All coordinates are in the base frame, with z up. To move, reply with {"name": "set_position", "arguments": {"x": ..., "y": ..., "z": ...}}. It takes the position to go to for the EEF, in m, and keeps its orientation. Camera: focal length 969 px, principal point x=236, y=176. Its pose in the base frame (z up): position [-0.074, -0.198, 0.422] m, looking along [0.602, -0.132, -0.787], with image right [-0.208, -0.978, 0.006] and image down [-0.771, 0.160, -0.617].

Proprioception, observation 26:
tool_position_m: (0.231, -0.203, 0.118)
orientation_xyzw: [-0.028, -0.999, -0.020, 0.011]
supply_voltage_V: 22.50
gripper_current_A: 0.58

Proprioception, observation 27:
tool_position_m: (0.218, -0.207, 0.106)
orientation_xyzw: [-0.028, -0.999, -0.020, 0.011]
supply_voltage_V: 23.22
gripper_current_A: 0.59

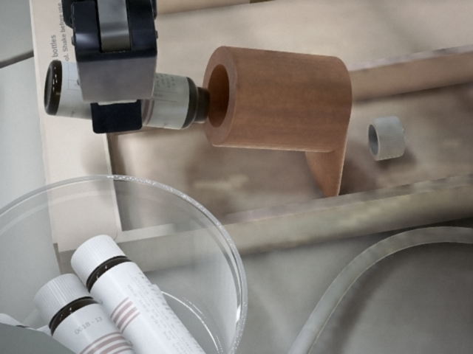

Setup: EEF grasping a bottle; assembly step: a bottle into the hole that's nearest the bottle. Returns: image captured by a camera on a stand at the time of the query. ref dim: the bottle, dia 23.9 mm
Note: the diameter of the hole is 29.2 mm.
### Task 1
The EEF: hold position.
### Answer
{"name": "set_position", "arguments": {"x": 0.218, "y": -0.207, "z": 0.106}}
